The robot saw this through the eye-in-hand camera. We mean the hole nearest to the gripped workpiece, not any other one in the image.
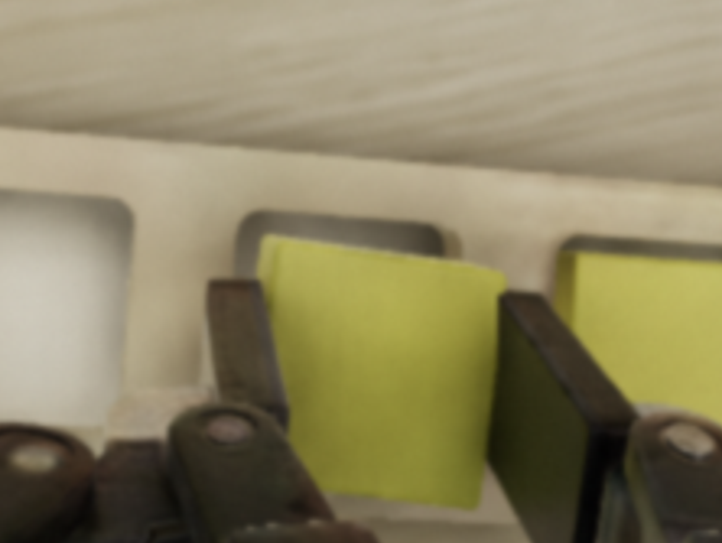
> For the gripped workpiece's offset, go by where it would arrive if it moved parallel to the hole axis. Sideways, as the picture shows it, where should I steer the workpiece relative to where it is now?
Further right

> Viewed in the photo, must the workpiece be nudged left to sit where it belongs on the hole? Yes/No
No

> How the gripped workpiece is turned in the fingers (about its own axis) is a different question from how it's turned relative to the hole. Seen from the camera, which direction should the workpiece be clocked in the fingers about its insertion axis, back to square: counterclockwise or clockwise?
counterclockwise

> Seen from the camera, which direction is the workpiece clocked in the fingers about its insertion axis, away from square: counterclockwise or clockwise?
clockwise

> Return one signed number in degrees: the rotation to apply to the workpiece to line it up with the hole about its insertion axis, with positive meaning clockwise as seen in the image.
-3

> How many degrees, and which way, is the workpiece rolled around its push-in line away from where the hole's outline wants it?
3° clockwise.

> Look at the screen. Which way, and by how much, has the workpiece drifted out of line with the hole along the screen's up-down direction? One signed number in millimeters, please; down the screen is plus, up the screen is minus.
+1.1 mm

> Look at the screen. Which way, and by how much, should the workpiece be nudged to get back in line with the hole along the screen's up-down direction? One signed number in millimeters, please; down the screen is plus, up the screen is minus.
-1.1 mm
